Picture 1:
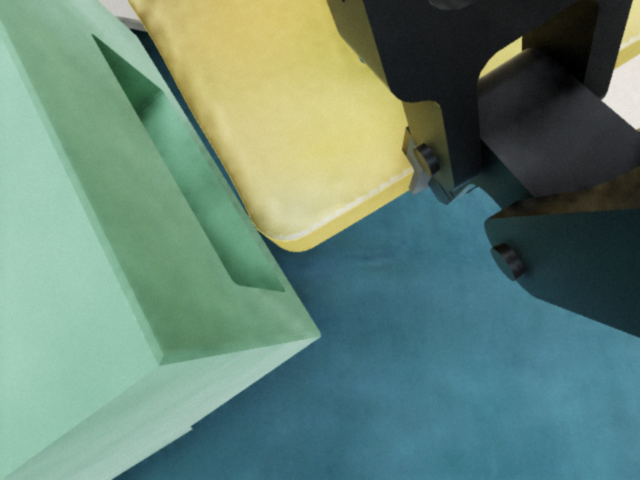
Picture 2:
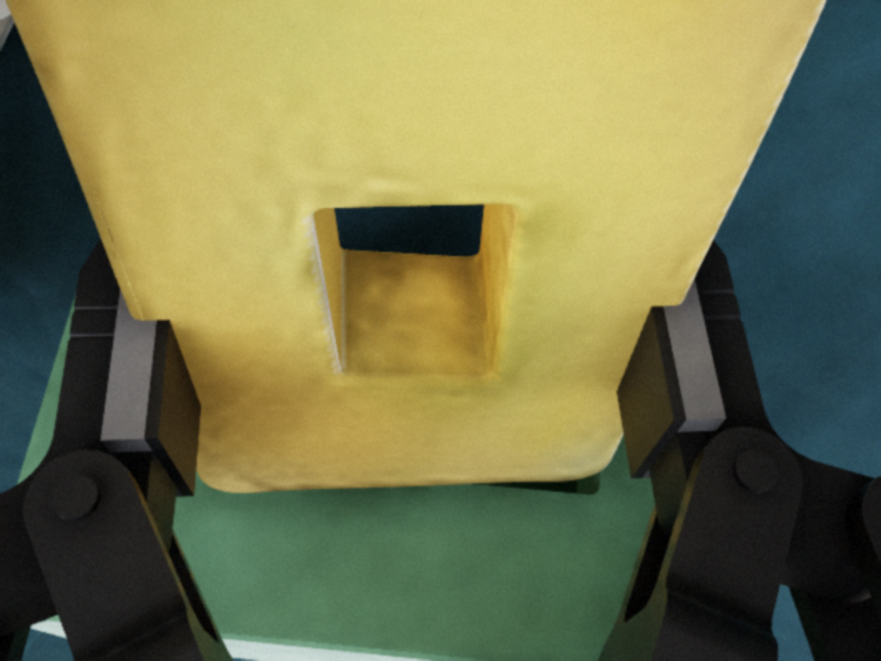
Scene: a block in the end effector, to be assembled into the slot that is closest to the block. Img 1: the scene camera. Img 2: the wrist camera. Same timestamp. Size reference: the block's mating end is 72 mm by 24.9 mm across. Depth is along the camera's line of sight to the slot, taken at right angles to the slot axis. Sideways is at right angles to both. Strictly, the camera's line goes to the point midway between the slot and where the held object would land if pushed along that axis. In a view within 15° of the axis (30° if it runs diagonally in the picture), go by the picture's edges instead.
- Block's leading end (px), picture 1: (204, 130)
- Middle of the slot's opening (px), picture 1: (190, 165)
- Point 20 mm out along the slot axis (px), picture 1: (251, 118)
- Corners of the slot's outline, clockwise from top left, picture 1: (89, 31), (163, 91), (286, 292), (234, 284)
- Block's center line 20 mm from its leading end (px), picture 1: (277, 88)
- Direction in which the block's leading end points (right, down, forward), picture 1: [-0.86, 0.51, -0.02]
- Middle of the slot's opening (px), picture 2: (408, 403)
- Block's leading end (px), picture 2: (405, 429)
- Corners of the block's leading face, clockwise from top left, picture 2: (234, 377), (566, 367), (586, 483), (225, 497)
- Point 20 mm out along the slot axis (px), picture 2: (403, 365)
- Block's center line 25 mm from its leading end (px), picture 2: (407, 357)
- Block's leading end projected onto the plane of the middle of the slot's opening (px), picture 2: (408, 445)
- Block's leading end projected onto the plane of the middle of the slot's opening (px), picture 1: (172, 156)
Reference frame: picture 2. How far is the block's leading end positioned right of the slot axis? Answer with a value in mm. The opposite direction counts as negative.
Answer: -1.2
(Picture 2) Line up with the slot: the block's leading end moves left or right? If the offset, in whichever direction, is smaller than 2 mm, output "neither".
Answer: neither
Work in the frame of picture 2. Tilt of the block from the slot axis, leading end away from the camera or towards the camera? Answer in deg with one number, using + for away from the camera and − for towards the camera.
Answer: -8
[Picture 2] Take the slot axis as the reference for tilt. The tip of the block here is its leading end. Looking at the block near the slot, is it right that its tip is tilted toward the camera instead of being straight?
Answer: Yes
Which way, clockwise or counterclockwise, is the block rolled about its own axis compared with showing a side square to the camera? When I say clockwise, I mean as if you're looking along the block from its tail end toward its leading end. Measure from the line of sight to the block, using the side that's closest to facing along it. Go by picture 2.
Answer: Counterclockwise
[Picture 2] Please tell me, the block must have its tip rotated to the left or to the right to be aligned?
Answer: To the right.
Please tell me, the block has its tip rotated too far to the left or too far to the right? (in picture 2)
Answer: Too far to the left.
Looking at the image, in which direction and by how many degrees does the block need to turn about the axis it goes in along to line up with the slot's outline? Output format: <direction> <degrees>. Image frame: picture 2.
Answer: clockwise 9
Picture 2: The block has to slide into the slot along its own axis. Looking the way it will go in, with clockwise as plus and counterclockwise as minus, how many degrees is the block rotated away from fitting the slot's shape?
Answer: -9°
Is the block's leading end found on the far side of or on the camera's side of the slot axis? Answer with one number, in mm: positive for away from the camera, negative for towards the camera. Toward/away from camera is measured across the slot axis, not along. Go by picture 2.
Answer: -8.7
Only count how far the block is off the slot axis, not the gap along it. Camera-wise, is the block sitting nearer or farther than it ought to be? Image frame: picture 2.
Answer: nearer
